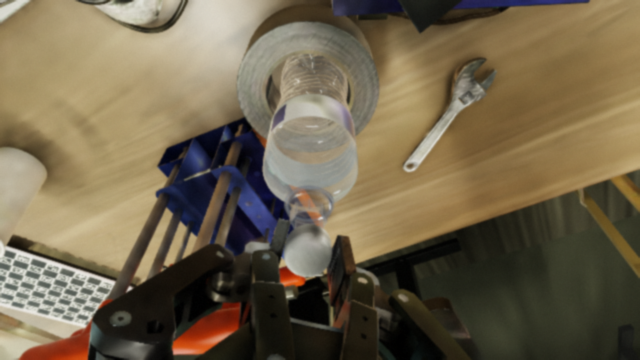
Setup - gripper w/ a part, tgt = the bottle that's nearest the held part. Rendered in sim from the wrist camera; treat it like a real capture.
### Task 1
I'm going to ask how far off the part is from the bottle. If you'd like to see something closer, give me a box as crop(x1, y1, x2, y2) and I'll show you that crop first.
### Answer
crop(260, 180, 360, 280)
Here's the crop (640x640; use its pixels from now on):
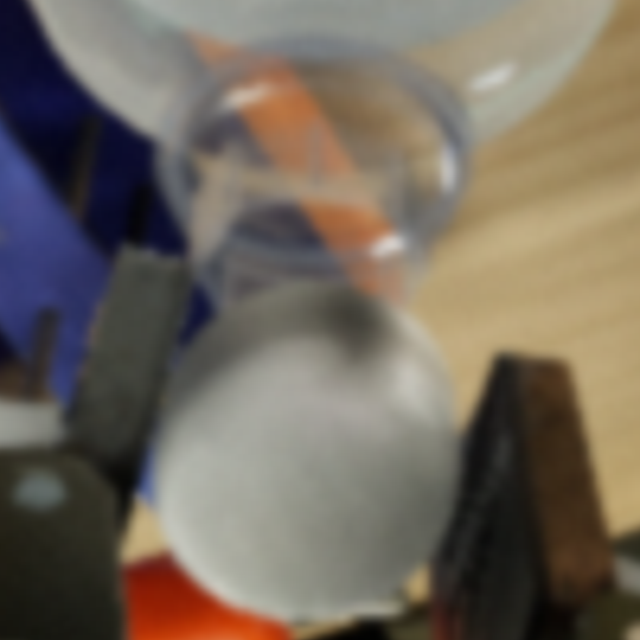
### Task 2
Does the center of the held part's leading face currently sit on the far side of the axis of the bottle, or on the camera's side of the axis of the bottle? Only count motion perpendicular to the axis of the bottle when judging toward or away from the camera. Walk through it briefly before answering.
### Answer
Leading end at [309, 421], bottle at [311, 269]
Gap along the axis ≈ 10.4 mm
Pushed straight on, it lands at [311, 330]
Its miss has a component of 61.3 px away from the camera
Scale that way ≈ 7.22 px/mm
Offset = 61.3 / 7.22 = 8.5 mm
Answer: Far side
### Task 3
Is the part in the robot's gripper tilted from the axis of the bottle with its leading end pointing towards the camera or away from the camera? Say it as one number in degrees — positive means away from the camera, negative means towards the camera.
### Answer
26
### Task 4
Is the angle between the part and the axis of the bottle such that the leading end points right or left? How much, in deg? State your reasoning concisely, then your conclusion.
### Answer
Leading end at [309, 421]
10 mm back along its center line: [309, 475]
If it were straight, that would be at [308, 515]
The difference has a component of 0.4 px right
At about 11.76 px/mm, that's 0.4 / 11.76 = 0.0 mm
Its rear end leans asin(0.0 / 10) = 0° that way
Answer: 0°
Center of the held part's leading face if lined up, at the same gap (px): [309, 360]
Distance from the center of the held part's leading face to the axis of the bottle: 8.5 mm
